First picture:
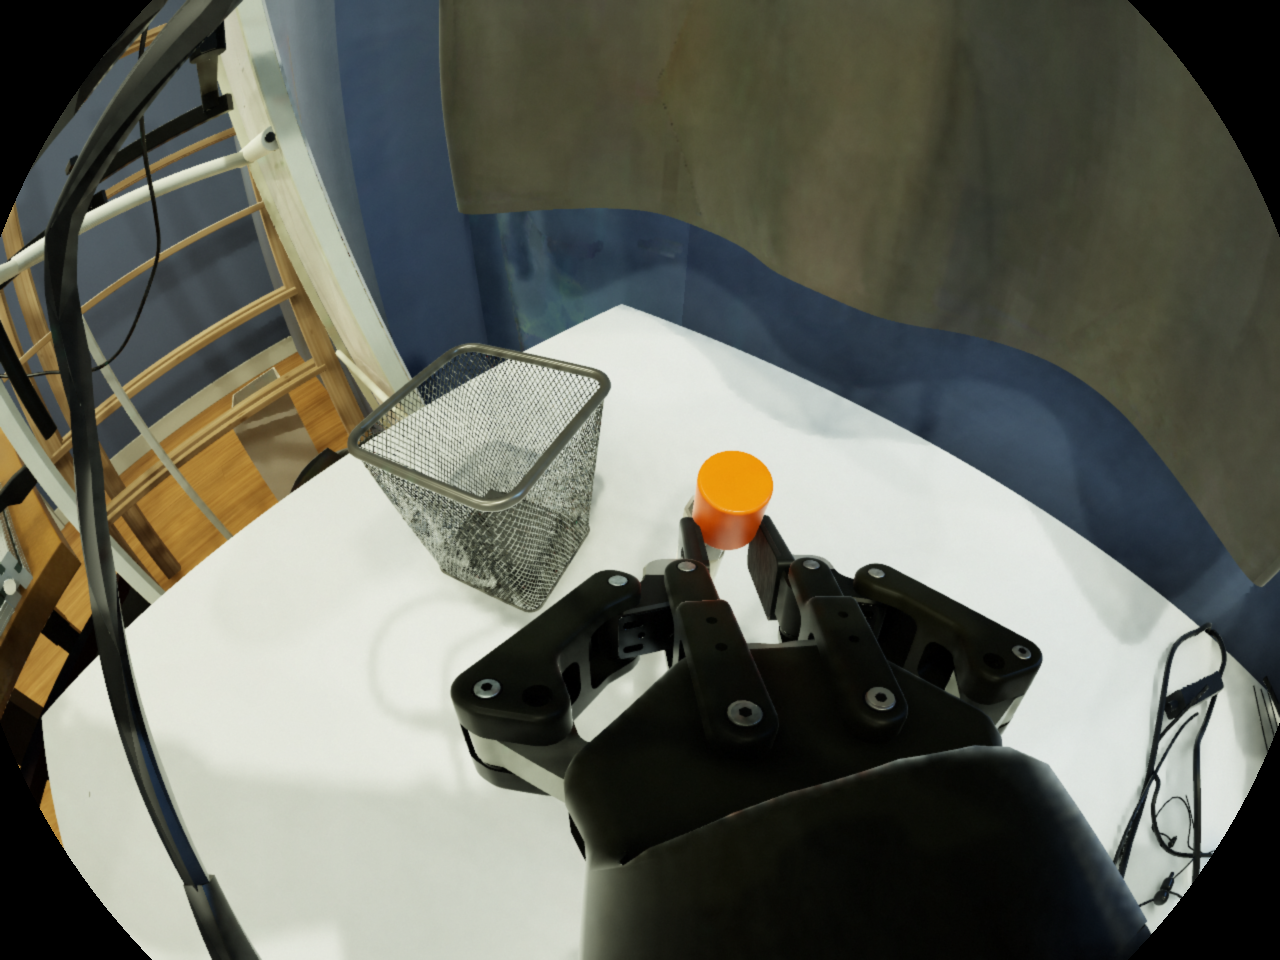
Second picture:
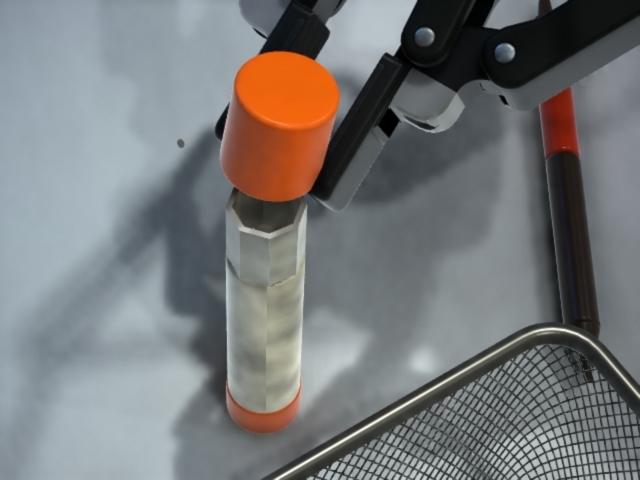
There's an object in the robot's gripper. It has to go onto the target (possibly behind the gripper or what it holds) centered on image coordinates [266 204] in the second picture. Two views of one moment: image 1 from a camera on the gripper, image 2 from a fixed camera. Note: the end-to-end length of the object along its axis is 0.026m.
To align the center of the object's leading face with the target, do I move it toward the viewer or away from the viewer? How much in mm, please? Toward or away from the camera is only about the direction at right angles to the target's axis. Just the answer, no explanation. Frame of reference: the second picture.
toward, 8.9 mm
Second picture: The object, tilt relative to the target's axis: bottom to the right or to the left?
left
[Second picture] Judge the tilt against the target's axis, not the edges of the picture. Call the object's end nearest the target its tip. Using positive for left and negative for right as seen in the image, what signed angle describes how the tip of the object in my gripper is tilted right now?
8°
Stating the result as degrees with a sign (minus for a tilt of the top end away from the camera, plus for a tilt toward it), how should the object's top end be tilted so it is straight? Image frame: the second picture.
+7°
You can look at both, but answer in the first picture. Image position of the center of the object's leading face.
[725, 520]
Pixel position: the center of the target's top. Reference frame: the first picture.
[710, 510]
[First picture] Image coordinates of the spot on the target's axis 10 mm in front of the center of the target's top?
[713, 492]
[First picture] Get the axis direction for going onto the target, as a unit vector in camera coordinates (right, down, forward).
[-0.03, 0.69, 0.72]
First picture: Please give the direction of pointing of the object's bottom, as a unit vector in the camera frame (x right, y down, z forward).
[0.02, 0.55, 0.83]
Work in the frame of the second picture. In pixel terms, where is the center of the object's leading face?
[269, 164]
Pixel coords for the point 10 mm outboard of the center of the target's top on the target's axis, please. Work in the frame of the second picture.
[266, 180]
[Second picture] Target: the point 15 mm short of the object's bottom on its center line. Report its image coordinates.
[279, 121]
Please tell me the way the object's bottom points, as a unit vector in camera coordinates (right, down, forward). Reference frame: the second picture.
[-0.17, 0.63, 0.76]
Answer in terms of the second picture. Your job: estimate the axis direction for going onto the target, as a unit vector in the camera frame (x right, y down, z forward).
[-0.03, 0.54, 0.84]
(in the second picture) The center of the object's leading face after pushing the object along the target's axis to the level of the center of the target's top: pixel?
[269, 173]
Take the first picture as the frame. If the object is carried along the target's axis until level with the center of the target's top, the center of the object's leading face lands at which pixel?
[723, 527]
